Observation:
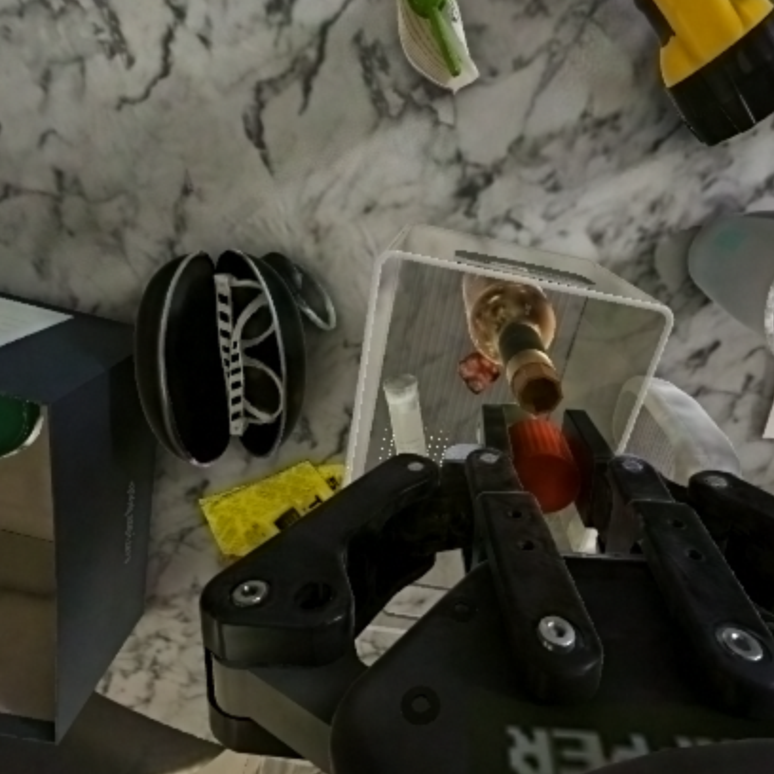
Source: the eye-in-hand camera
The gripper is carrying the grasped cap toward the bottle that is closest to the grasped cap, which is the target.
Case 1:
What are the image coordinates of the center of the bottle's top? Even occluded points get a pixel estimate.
(539, 395)

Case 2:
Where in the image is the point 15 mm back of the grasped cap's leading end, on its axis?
(539, 476)

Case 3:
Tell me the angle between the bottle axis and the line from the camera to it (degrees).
30

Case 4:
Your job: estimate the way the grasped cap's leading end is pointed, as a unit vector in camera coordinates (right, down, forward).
[0.00, -0.37, 0.93]

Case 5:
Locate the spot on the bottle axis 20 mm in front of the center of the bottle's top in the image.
(549, 420)

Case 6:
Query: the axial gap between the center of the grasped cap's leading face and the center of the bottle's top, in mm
36.1

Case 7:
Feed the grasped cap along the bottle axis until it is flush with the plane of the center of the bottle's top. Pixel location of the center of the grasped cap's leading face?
(517, 397)

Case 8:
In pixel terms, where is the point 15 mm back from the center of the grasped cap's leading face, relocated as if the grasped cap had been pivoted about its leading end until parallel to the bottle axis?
(540, 476)

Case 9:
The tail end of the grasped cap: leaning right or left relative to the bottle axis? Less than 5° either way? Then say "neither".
neither

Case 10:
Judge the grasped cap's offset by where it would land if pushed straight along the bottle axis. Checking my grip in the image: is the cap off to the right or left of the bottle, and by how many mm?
Left, 8.9 mm

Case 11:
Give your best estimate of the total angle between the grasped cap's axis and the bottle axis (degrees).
1
